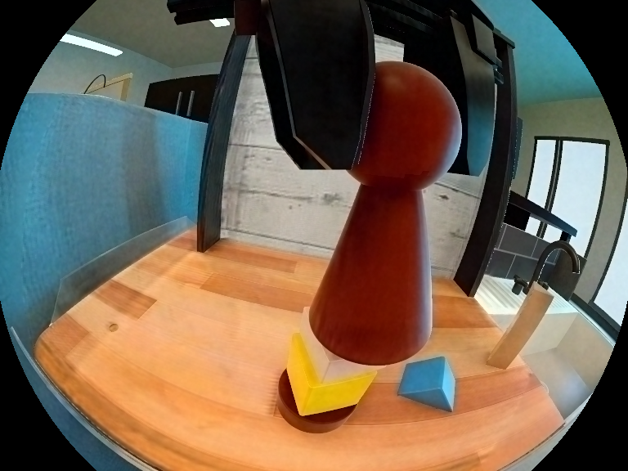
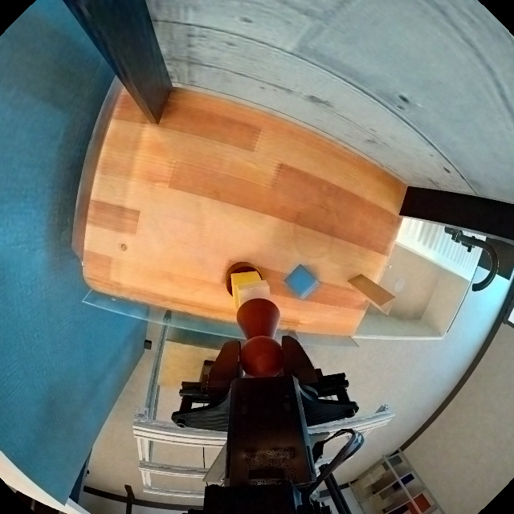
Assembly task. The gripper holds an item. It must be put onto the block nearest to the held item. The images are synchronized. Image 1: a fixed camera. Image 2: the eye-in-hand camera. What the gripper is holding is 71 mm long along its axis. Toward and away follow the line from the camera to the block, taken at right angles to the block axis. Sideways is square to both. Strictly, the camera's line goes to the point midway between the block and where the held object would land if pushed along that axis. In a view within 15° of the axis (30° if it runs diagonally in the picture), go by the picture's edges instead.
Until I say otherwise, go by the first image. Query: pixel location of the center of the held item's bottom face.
(370, 317)

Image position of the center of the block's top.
(350, 326)

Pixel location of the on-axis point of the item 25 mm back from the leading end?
(383, 246)

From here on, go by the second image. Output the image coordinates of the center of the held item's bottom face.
(258, 316)

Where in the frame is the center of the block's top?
(255, 301)

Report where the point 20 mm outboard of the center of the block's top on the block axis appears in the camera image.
(259, 313)

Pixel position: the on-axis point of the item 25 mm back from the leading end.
(259, 333)

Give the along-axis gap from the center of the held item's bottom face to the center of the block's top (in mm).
12

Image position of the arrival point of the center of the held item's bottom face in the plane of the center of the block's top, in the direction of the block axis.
(255, 310)

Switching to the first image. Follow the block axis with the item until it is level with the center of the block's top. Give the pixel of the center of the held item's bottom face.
(360, 342)

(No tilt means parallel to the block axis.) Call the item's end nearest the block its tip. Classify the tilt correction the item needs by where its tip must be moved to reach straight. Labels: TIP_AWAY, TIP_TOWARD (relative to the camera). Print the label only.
TIP_TOWARD

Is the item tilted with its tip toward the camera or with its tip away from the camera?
It's tilted 5° with its tip away from the camera.

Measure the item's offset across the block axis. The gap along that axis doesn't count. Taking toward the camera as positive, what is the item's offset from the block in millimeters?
7 mm

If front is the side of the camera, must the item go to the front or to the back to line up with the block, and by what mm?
To the back, 7 mm.

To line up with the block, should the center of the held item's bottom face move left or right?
Left

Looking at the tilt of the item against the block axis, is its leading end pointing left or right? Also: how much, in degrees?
8 degrees right

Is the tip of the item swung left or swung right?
It's swung right.

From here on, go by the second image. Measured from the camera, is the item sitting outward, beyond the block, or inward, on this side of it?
Outward

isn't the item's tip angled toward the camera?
no
